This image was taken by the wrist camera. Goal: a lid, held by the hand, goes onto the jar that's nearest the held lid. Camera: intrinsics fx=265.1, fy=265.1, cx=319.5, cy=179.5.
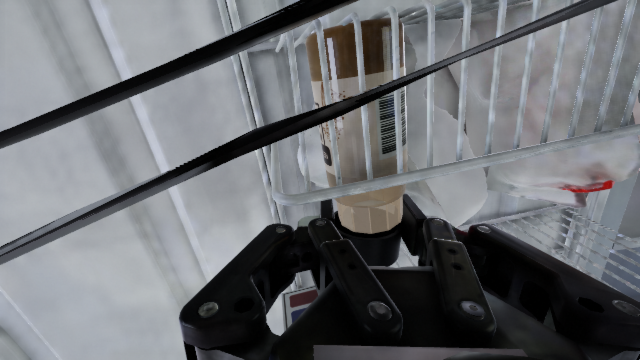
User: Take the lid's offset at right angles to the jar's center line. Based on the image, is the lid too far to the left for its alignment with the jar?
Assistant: Yes
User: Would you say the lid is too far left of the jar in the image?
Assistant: Yes
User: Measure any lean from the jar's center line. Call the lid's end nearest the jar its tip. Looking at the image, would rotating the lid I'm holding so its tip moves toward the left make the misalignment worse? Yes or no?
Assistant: No
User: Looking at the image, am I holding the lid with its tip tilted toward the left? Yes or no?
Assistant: No
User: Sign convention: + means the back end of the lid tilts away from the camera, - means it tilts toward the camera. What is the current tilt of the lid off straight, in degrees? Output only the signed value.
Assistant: -6
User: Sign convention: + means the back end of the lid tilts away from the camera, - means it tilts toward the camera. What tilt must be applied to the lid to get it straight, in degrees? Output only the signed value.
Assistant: +6
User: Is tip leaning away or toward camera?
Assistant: away
